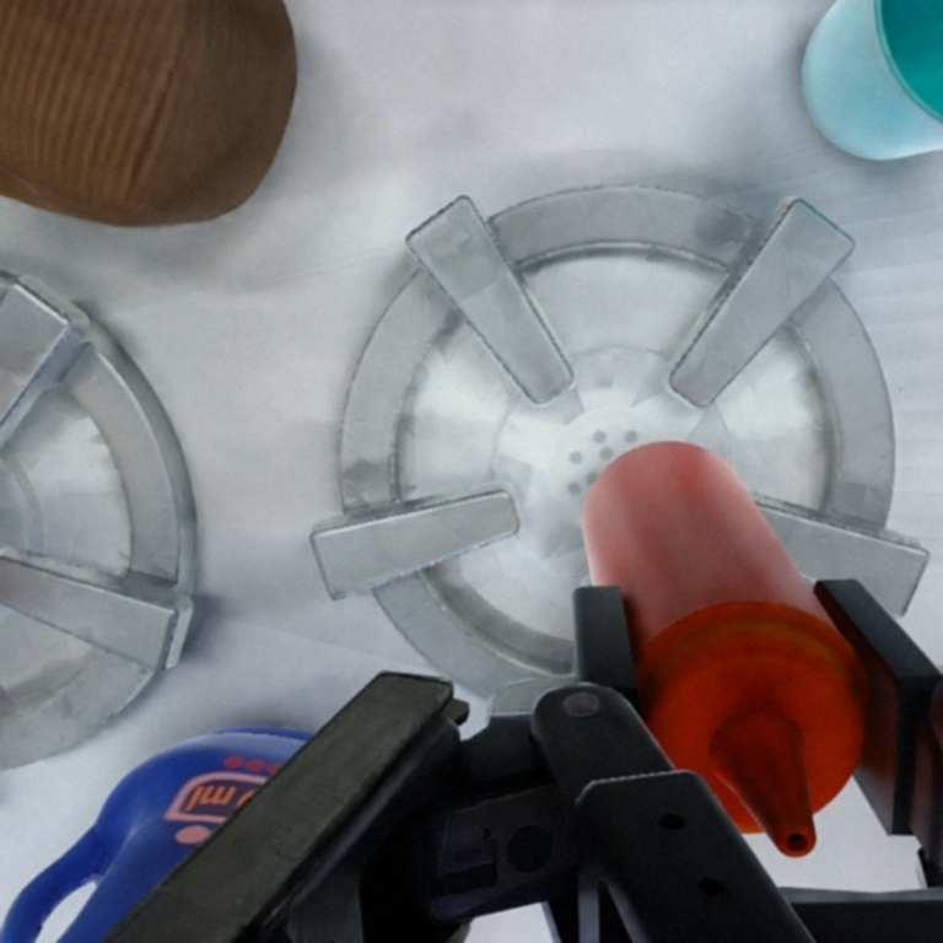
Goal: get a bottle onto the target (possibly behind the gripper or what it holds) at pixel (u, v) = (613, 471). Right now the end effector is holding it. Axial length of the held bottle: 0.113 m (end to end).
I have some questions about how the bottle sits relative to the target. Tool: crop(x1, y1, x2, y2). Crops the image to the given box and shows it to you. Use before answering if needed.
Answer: crop(340, 280, 900, 840)
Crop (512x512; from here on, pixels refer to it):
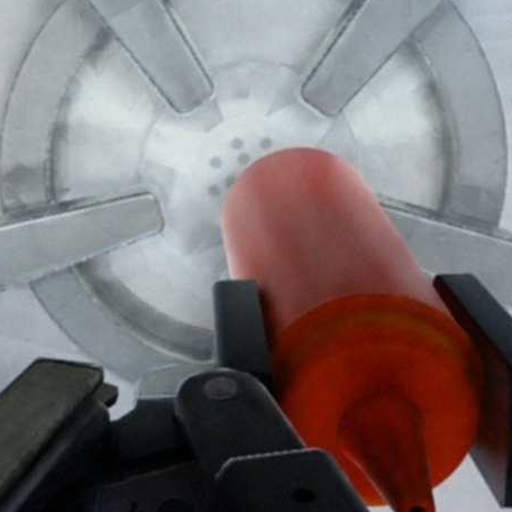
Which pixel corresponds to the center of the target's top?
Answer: (249, 175)
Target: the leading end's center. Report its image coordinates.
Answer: (296, 218)
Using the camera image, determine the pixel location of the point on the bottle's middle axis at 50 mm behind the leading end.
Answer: (331, 305)
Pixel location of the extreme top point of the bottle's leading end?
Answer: (300, 145)
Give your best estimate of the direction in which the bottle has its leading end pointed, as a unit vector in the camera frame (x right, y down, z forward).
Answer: [0.05, -0.28, 0.96]
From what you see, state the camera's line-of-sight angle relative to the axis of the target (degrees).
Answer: 11 degrees
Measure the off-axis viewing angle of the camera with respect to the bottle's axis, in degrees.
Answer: 20 degrees
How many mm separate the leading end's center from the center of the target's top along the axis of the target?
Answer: Hard to tell from nearly end-on: probably 14 to 39 mm. A look from the side would settle it.
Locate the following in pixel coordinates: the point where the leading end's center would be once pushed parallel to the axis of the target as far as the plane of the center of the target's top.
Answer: (287, 202)
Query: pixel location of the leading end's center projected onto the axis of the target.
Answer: (255, 189)
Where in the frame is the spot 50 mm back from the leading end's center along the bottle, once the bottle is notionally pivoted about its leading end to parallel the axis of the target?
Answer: (331, 277)
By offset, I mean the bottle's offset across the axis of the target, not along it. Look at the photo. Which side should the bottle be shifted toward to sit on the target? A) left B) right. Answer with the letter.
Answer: A
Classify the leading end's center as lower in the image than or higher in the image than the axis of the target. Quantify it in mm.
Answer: Lower, 6.9 mm
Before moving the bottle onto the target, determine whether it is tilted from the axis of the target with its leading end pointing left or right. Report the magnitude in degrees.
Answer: 0 degrees
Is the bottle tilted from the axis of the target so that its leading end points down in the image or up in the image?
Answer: Up
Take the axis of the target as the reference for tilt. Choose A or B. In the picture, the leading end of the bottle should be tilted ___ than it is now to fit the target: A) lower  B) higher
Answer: A
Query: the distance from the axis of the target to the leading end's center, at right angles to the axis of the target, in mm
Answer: 12.0 mm
